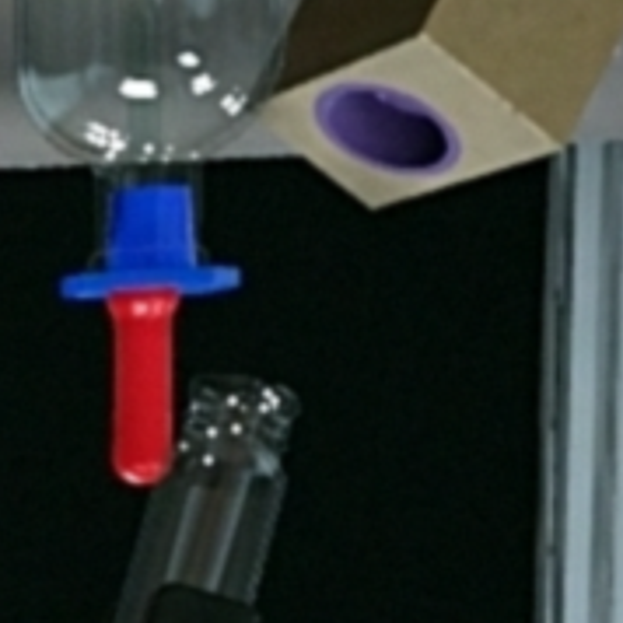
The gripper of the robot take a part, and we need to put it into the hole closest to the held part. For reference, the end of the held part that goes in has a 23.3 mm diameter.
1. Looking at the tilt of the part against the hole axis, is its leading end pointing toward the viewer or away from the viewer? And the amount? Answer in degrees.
6 degrees toward
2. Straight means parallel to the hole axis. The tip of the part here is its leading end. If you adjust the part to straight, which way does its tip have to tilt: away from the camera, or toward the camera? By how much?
Away from the camera, 6 degrees
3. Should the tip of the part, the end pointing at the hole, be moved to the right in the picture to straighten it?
Yes
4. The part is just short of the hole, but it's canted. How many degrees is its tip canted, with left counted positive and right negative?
+12°
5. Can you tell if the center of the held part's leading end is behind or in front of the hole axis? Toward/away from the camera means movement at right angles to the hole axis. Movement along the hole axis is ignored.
in front
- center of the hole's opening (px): [386, 130]
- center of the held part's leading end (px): [245, 390]
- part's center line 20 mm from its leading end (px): [220, 478]
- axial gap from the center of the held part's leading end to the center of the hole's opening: 72.6 mm
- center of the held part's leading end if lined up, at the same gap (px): [239, 404]
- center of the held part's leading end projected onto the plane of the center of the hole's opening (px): [395, 112]
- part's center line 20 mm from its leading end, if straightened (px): [203, 469]
